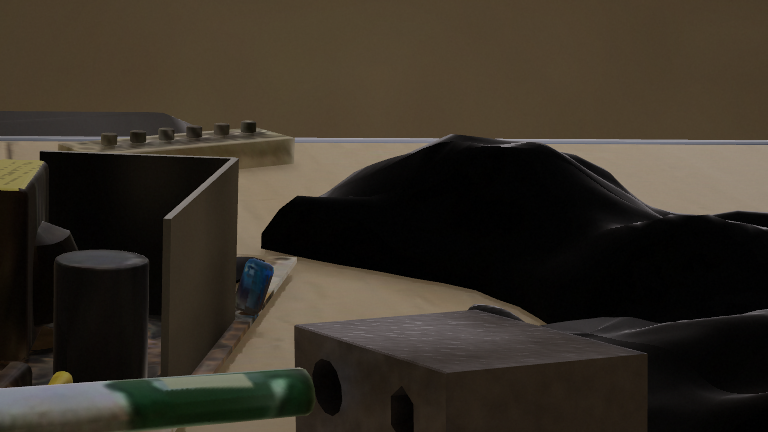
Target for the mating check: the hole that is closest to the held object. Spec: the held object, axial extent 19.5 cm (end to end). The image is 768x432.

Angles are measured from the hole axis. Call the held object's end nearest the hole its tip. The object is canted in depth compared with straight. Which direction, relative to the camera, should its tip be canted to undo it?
Toward the camera
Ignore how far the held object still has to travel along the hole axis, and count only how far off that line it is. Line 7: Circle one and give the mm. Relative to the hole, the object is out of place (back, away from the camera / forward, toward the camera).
Forward, toward the camera, 2.2 mm
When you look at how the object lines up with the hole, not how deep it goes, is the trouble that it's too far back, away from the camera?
No
